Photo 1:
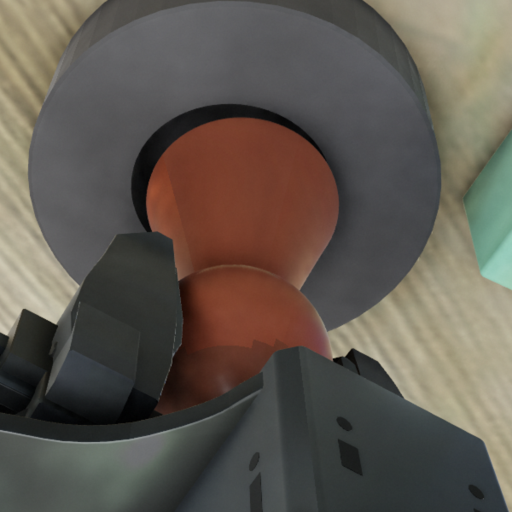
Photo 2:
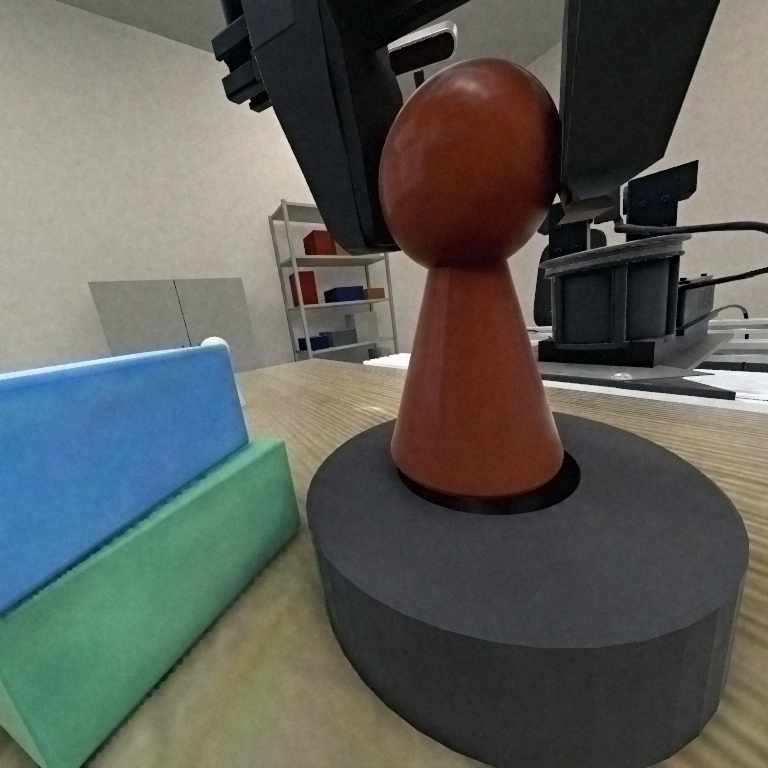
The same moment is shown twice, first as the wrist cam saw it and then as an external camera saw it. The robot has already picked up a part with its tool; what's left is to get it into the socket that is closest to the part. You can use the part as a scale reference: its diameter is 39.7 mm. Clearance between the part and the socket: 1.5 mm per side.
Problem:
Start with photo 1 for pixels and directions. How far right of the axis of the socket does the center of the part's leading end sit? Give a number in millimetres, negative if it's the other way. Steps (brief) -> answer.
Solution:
Leading end at (242, 202), socket at (231, 192)
Gap along the axis ≈ 4.2 mm
Pushed straight in, it lands at (242, 191)
Its miss has a component of 11.3 px right
Scale that way ≈ 4.74 px/mm
Offset = 11.3 / 4.74 = 2.4 mm
=> 2.4

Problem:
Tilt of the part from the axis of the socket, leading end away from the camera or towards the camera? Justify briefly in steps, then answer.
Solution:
If it were straight, the part would be seen about 34° from end-on
It's seen about 28° from end-on
Its rear end leans 34 - 28 = 6° towards the camera, so its leading end points away from the camera
=> Away
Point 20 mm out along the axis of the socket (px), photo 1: (227, 248)
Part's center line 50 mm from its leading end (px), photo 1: (234, 340)
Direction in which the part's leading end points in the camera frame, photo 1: [0.08, -0.42, 0.90]
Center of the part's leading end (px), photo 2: (470, 446)
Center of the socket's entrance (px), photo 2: (480, 459)
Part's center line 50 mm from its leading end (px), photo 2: (465, 223)
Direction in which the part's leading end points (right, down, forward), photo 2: [0.12, 0.94, 0.33]
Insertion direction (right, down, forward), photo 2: [0.12, 0.97, 0.22]
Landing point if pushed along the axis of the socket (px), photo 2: (471, 461)
